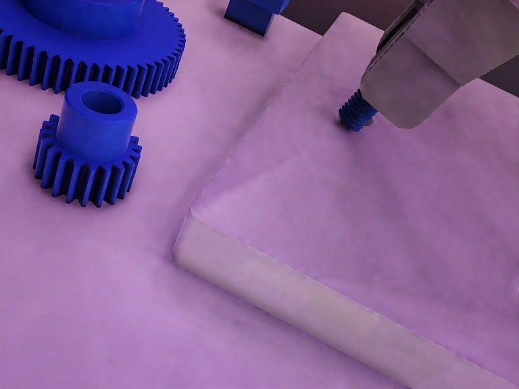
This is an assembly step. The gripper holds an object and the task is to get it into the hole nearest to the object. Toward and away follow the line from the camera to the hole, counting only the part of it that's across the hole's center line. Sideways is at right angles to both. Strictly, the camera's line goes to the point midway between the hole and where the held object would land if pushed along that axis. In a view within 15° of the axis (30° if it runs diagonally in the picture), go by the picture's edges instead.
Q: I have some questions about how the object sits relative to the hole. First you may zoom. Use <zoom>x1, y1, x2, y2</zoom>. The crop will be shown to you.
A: <zoom>290, 50, 400, 160</zoom>
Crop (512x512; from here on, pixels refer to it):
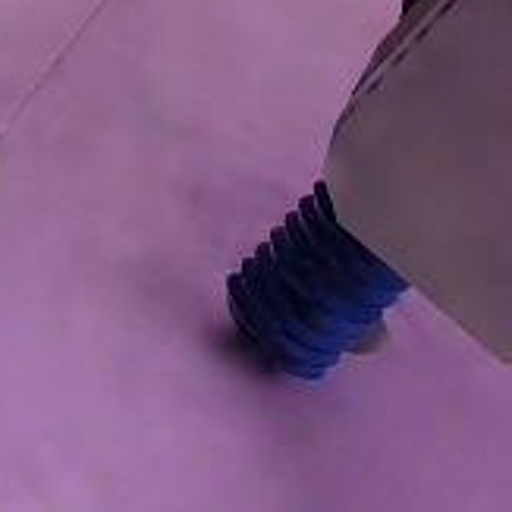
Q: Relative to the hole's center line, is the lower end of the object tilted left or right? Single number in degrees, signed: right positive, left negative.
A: -16
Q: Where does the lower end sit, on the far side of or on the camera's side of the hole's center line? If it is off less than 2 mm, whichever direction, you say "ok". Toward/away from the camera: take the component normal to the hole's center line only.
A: Camera's side
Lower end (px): (272, 329)
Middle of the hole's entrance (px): (320, 306)
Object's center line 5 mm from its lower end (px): (328, 272)
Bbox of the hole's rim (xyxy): [254, 263, 386, 351]
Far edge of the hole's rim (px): (335, 278)
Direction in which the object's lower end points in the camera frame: [-0.58, 0.61, 0.54]
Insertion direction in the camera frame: [-0.34, 0.74, 0.58]
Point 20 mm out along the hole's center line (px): (468, 28)
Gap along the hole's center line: 0.13 cm
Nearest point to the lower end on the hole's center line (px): (330, 289)
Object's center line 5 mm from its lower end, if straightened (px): (308, 260)
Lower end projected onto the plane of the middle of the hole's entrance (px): (263, 347)
